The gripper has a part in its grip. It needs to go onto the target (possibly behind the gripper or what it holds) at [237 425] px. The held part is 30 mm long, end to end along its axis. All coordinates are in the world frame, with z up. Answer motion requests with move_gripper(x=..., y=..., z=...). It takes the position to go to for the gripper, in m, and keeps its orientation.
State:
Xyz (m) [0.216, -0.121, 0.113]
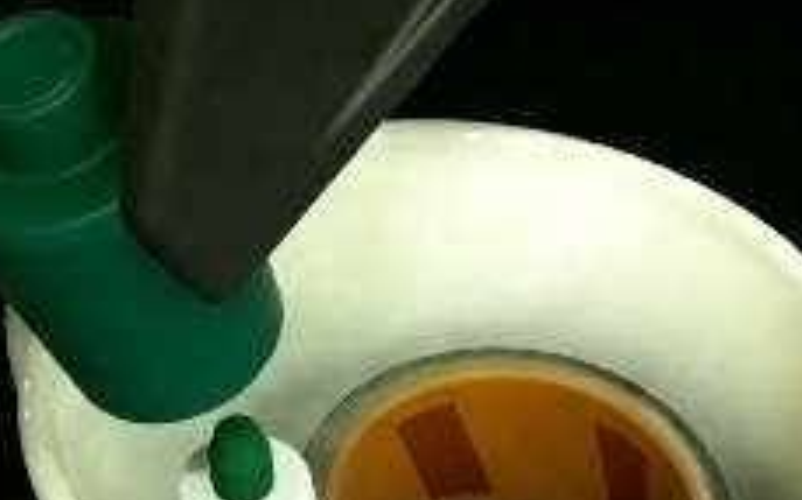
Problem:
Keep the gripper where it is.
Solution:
move_gripper(x=0.216, y=-0.121, z=0.113)
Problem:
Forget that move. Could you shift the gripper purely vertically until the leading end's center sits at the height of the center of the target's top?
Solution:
move_gripper(x=0.216, y=-0.121, z=0.102)
